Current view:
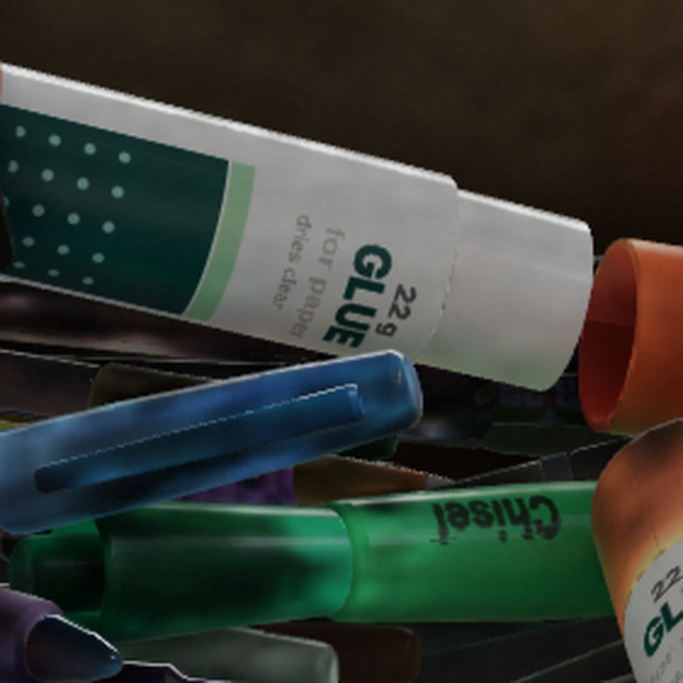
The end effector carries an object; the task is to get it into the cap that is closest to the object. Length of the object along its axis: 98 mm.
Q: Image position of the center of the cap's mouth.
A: (607, 334)

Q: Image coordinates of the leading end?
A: (559, 305)

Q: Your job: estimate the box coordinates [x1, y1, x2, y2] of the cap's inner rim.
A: [580, 246, 637, 422]

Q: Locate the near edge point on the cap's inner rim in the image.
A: (634, 338)

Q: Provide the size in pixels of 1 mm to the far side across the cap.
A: 2.2

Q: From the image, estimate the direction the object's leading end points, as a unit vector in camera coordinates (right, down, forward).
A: [0.92, 0.23, 0.32]

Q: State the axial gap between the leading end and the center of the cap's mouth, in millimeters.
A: 7.5 mm

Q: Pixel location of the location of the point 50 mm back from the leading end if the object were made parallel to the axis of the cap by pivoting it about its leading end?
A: (190, 253)

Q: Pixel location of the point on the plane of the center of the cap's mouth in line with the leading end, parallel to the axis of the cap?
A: (612, 312)

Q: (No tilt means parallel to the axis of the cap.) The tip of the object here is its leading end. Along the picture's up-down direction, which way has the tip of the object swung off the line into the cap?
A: Downward

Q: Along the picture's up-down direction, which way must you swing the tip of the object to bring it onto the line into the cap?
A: Upward

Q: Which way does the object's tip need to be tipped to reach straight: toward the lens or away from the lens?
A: Toward the lens, by 2°.

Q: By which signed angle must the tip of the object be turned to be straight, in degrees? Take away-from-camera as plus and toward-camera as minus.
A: -2°
